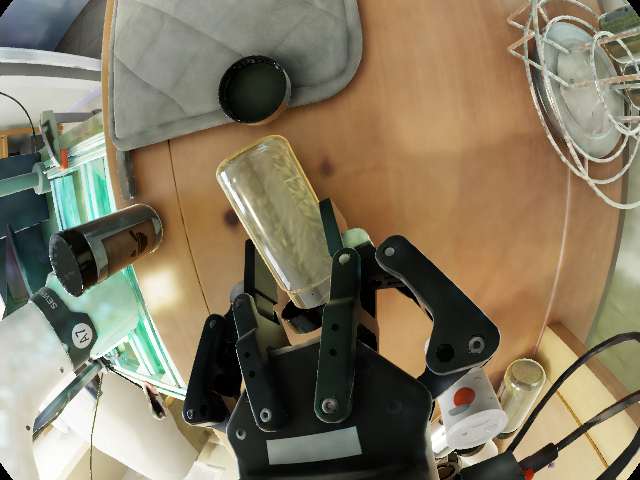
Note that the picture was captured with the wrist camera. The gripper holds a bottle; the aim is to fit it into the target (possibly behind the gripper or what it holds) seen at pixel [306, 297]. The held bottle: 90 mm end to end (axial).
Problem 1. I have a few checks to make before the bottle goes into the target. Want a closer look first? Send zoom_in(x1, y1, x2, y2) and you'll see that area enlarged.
zoom_in(170, 110, 460, 400)
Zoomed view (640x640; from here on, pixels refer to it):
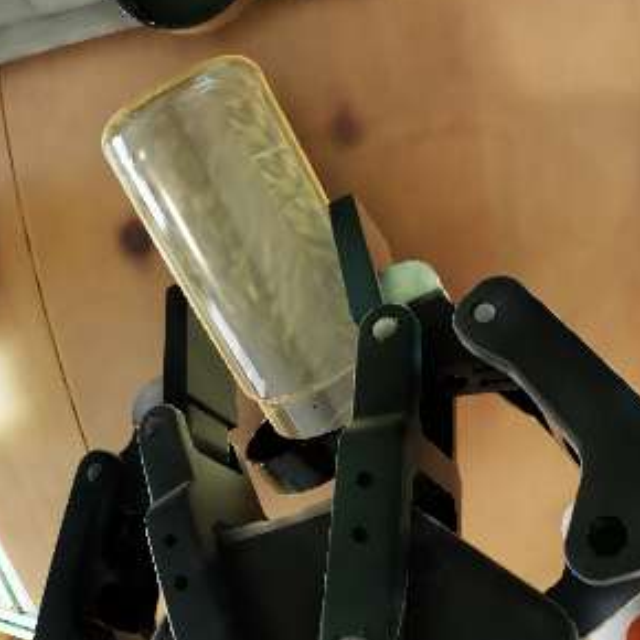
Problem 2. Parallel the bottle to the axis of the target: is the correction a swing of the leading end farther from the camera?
No
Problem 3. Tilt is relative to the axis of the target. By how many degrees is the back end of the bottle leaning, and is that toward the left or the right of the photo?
6°, toward the right.
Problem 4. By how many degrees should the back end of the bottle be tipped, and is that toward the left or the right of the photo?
6°, toward the left.
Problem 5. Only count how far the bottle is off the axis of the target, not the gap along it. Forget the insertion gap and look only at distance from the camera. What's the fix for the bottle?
Move it away from the camera.
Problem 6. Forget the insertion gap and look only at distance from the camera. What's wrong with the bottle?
Too close to the camera.
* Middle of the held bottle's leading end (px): (337, 390)
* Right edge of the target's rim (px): (356, 371)
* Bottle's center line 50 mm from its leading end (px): (246, 229)
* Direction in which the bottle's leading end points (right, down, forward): [0.45, 0.85, 0.27]
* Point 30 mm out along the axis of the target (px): (241, 335)
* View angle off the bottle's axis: 65 degrees
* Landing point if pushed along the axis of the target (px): (347, 403)
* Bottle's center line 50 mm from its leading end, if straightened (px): (226, 241)
